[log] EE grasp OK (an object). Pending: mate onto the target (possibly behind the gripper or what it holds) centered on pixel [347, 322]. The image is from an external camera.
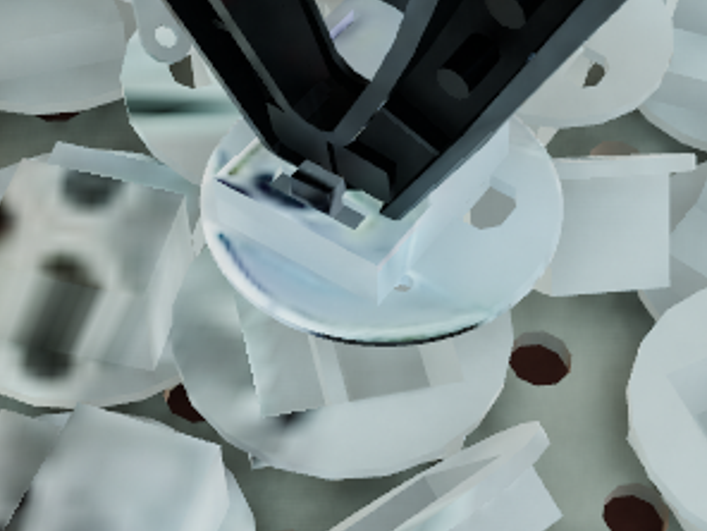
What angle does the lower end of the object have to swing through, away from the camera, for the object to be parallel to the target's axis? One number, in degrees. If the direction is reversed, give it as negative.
1
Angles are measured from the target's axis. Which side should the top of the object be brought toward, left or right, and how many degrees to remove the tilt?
Right, 4°
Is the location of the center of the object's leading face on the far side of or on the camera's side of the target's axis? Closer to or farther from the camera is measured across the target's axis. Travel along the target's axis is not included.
far side
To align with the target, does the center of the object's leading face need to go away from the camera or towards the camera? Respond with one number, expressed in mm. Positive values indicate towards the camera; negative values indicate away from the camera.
5.0
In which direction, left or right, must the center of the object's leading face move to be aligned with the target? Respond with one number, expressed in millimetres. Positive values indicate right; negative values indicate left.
-2.8
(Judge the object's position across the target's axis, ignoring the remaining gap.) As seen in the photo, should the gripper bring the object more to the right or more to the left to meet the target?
It should bring it more to the left.
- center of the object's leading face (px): [386, 212]
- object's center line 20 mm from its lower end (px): [385, 60]
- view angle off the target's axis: 34°
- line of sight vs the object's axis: 40°
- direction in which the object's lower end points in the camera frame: [-0.17, 0.58, 0.80]
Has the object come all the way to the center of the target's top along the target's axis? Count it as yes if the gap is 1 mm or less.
no
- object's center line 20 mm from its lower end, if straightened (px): [401, 66]
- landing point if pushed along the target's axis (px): [379, 284]
